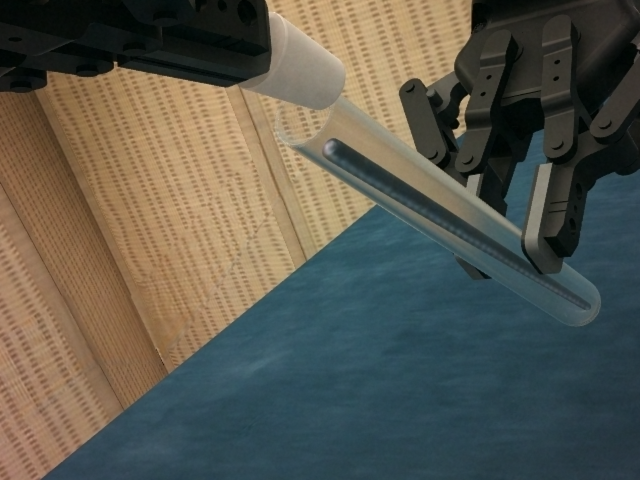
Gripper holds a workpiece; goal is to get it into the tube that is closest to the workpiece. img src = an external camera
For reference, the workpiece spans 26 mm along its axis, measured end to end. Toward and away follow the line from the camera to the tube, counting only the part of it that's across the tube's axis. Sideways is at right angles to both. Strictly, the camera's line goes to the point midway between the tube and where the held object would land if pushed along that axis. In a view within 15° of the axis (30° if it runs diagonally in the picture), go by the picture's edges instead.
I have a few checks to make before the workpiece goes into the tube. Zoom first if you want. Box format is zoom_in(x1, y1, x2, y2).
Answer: zoom_in(190, 0, 420, 230)
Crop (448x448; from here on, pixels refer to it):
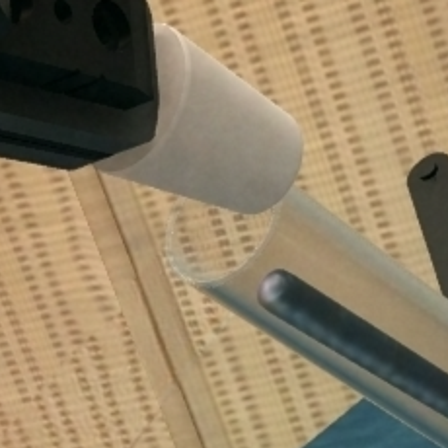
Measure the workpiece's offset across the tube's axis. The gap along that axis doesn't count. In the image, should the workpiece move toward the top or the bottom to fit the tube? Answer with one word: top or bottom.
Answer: bottom
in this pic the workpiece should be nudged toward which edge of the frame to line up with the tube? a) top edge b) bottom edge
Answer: b
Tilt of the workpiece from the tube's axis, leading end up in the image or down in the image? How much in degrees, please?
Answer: 8.4° up
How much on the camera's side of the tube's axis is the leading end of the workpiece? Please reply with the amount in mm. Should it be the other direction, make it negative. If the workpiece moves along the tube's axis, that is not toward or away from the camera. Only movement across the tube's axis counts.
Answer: 7
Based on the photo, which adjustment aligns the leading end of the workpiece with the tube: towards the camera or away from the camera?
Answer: away
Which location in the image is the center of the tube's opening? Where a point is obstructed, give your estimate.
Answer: (220, 219)
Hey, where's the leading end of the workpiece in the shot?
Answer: (265, 164)
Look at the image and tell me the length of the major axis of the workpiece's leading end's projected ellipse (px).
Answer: 111
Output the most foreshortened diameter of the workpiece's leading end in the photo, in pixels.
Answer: 71
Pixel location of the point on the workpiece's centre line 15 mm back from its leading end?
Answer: (189, 126)
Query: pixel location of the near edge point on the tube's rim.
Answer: (255, 246)
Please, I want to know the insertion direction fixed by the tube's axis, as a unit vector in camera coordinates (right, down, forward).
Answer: [0.59, 0.34, 0.73]
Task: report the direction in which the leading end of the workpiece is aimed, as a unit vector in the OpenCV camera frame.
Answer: [0.69, 0.23, 0.69]
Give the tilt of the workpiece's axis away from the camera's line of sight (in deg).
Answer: 49.7
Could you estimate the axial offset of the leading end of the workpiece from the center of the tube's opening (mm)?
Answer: 5
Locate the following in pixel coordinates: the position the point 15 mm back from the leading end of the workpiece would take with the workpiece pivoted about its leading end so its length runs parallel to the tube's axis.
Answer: (200, 114)
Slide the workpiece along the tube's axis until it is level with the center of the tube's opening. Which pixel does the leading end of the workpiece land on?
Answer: (288, 182)
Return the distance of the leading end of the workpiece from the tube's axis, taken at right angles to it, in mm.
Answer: 12
